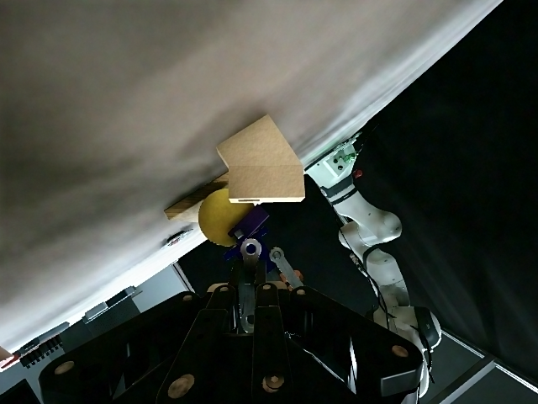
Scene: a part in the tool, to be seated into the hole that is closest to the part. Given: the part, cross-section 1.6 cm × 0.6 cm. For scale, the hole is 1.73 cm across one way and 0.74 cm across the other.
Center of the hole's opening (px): (248, 200)
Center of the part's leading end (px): (251, 238)
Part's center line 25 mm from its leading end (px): (251, 271)
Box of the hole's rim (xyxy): [237, 199, 259, 201]
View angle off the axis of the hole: 76 deg
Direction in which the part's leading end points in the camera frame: [-0.03, -0.98, 0.20]
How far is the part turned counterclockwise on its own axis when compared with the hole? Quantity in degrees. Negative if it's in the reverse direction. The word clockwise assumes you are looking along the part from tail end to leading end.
4
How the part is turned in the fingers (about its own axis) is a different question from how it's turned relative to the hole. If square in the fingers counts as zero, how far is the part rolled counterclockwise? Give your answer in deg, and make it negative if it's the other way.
2
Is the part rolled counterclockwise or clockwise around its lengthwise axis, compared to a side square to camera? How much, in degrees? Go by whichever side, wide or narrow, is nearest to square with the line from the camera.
5 deg counterclockwise
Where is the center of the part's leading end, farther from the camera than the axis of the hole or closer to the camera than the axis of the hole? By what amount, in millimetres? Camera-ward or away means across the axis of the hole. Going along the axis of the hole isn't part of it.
Can't tell exactly from this view: somewhere between 9.0 mm closer and 6.0 mm farther. A closer look or another angle would help.
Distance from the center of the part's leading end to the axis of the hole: 4.0 mm
